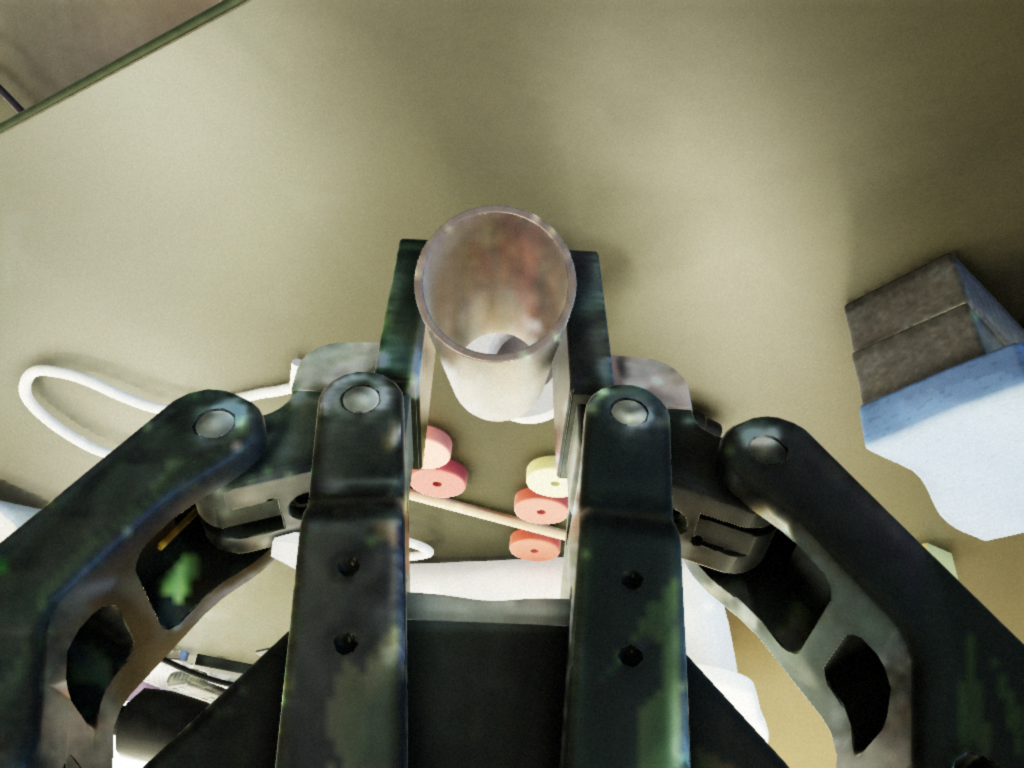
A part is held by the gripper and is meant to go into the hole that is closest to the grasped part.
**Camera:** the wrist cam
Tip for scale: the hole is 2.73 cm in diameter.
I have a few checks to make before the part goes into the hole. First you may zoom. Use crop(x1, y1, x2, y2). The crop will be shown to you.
crop(350, 260, 600, 510)
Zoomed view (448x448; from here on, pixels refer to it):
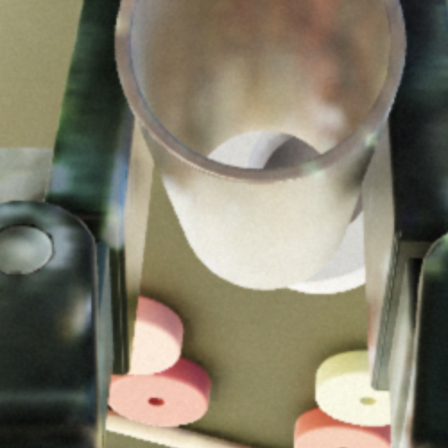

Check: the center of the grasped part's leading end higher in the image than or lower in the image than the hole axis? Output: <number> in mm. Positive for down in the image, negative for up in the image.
17.9

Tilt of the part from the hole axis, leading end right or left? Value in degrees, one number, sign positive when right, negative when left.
-5

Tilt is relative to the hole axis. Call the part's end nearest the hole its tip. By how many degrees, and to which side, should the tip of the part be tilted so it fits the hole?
5° to the right

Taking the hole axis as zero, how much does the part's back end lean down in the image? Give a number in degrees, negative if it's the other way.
-3

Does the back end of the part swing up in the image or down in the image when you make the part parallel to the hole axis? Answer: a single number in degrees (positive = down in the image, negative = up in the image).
3

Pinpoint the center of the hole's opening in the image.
(309, 175)

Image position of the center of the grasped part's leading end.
(265, 205)

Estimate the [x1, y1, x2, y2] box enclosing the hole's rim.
[246, 112, 373, 238]

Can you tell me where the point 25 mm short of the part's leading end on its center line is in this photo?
(264, 174)

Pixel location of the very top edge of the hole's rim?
(309, 112)

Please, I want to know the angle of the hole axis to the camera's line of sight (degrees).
8

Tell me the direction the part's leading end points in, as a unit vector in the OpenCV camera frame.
[-0.01, 0.14, 0.99]

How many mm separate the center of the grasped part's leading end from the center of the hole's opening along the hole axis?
Unclear when looking along the axis: about 77 to 110 mm. A side view would help.

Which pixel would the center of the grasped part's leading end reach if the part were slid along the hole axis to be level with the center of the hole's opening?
(312, 258)

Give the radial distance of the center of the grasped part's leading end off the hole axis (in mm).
17.9
